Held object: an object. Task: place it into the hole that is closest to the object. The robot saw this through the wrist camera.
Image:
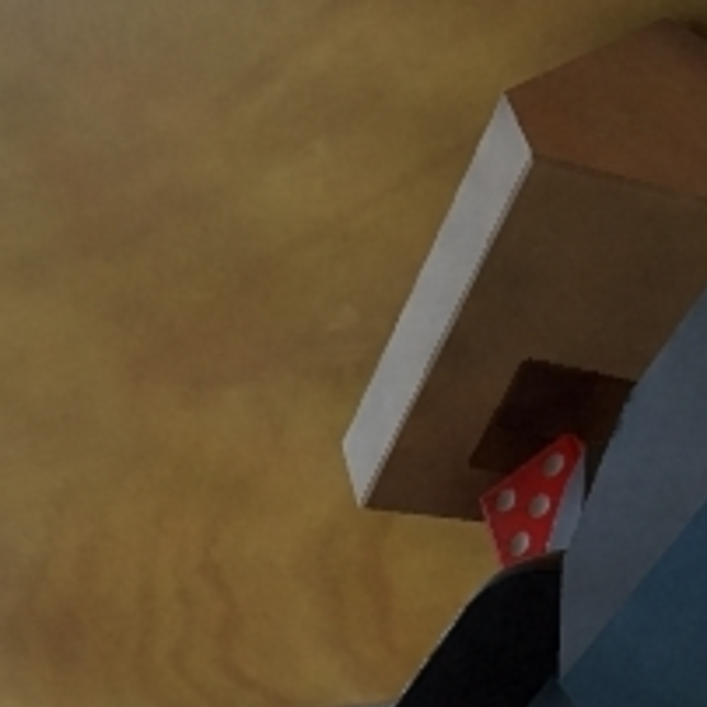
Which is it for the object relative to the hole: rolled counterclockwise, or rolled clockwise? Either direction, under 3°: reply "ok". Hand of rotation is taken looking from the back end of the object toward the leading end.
clockwise
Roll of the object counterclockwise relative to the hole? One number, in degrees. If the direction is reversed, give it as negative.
-26
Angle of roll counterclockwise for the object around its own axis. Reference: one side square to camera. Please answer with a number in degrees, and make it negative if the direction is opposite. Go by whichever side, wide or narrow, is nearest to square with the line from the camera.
26
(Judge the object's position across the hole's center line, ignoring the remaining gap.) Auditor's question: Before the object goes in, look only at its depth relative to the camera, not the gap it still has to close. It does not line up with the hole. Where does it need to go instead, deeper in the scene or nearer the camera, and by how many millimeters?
Nearer the camera, 9.3 mm
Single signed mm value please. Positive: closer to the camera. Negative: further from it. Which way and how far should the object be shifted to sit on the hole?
9.3
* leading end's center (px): (554, 489)
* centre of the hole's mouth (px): (555, 425)
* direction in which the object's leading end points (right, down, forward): [-0.24, -0.74, 0.63]
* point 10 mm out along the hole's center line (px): (577, 481)
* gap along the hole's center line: 2.0 mm
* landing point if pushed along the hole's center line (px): (550, 478)
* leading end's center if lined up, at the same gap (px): (559, 436)
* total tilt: 2°
